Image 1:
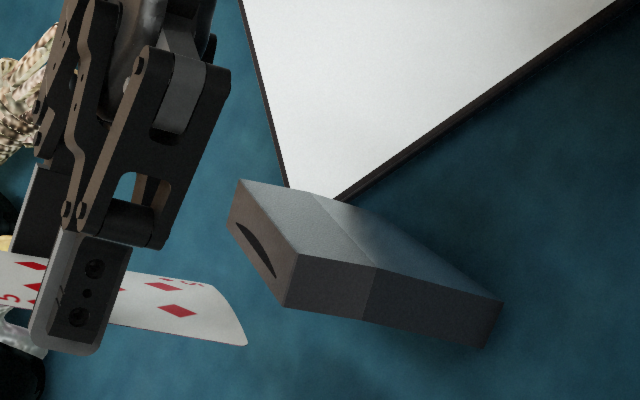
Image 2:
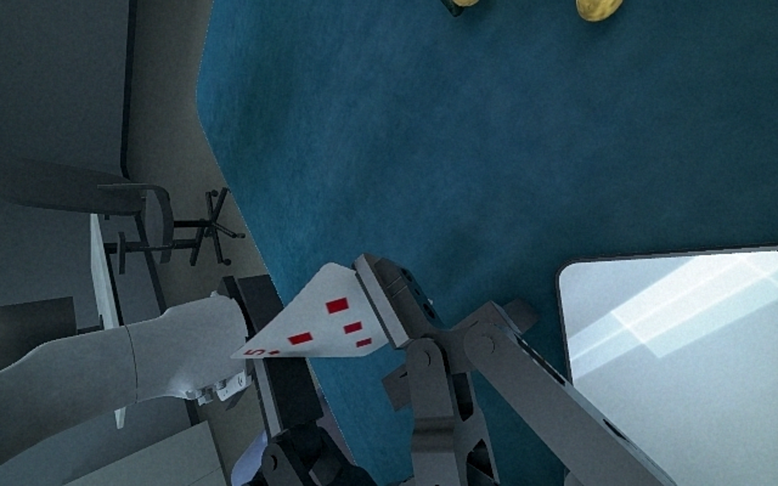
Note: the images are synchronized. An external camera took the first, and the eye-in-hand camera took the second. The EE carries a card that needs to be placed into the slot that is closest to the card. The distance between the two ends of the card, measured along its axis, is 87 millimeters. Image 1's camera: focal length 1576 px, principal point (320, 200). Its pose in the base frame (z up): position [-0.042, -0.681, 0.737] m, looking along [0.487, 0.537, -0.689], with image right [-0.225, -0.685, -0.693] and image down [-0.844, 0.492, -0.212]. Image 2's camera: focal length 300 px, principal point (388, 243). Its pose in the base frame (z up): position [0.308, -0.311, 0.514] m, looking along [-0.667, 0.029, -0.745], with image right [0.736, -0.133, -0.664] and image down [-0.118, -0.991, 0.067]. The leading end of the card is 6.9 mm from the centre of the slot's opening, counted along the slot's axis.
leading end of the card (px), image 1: (230, 310)
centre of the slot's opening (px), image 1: (256, 244)
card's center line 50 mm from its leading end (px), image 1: (85, 287)
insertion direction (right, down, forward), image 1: [0.92, 0.18, 0.35]
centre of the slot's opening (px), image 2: (439, 352)
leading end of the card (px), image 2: (398, 331)
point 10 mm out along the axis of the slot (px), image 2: (431, 352)
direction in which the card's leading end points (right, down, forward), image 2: [0.52, 0.31, 0.80]
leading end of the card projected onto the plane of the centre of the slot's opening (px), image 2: (404, 332)
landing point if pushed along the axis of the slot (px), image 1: (249, 314)

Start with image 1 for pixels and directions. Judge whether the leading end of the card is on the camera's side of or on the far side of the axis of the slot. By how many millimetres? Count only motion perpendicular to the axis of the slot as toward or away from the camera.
camera's side, 5.5 mm

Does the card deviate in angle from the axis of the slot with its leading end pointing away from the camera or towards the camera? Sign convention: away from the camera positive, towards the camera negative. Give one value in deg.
1

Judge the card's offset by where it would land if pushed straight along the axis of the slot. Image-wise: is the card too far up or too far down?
Too far down

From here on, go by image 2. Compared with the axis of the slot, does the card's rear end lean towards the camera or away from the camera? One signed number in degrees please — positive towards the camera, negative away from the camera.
0

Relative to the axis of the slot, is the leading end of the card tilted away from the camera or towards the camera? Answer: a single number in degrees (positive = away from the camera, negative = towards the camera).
0
